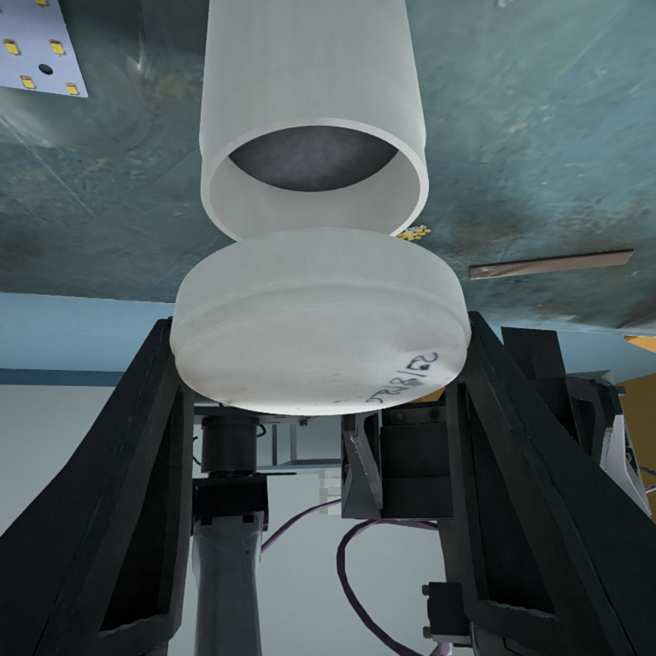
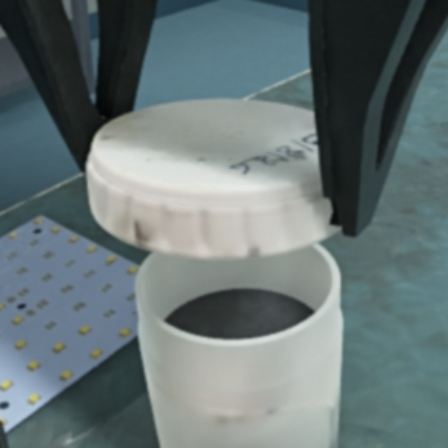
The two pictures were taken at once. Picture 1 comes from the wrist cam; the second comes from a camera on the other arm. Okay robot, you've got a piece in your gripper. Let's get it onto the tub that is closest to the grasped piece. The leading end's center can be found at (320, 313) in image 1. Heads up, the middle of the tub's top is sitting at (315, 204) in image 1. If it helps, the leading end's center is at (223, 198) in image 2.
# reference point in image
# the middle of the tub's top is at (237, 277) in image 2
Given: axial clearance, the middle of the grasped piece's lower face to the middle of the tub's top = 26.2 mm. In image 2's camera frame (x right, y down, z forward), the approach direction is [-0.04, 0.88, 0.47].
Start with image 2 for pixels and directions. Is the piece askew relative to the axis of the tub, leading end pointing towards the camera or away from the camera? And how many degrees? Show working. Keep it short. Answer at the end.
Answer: If it were straight, the piece would be seen about 60° from end-on
It's seen about 66° from end-on
Its tail end leans 66 - 60 = 6° away from the camera, so its leading end points towards the camera
Final answer: towards, 6 degrees
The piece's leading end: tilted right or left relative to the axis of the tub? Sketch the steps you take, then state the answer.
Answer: Leading end at (223, 198)
10 mm back along its center line: (223, 158)
If it were straight, that would be at (221, 160)
The difference has a component of 1.9 px right
At about 4.36 px/mm, that's 1.9 / 4.36 = 0.4 mm
Its tail end leans asin(0.4 / 10) = 2° that way, so its leading end points left
Final answer: left
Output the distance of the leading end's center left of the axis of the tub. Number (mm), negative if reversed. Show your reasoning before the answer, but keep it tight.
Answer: Leading end at (223, 198), tub at (237, 277)
Gap along the axis ≈ 26.2 mm
Pushed straight on, it lands at (229, 287)
Its miss has a component of 8.3 px left
Scale that way ≈ 3.91 px/mm
Offset = 8.3 / 3.91 = 2.1 mm
Final answer: 2.1
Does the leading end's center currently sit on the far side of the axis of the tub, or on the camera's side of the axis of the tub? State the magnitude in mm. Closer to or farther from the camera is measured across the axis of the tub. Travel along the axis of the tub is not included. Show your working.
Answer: Image 2: leading end at (223, 198), tub at (237, 277)
Image 1: leading end at (320, 313), tub at (315, 204)
Let g be the gap along the axis, d the offset away from image 2's camera, and s the offset to the right in image 2
s ≈ -2.1 mm
In image 2 it looks 18.8 mm out along the axis: 0.81 g + 0.59 d = 18.8
In image 1 it looks 24.0 mm out along the axis: 0.82 g - 0.51 d - 0.28 s = 24.0
Solving: g = 26.1 mm, d = -4.0 mm
Final answer: camera's side, 4.0 mm
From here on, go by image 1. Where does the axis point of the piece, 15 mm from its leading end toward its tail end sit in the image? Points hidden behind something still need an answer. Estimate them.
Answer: (322, 375)
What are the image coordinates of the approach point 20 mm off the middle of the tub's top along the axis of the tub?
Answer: (318, 279)
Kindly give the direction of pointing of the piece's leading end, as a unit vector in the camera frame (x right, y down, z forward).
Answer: [-0.03, -0.89, 0.45]
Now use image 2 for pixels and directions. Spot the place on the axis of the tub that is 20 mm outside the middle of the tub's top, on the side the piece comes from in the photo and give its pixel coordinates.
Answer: (233, 211)
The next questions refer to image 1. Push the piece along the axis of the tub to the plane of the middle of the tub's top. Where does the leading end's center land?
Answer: (316, 215)
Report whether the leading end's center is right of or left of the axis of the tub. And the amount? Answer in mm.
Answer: right, 0.1 mm
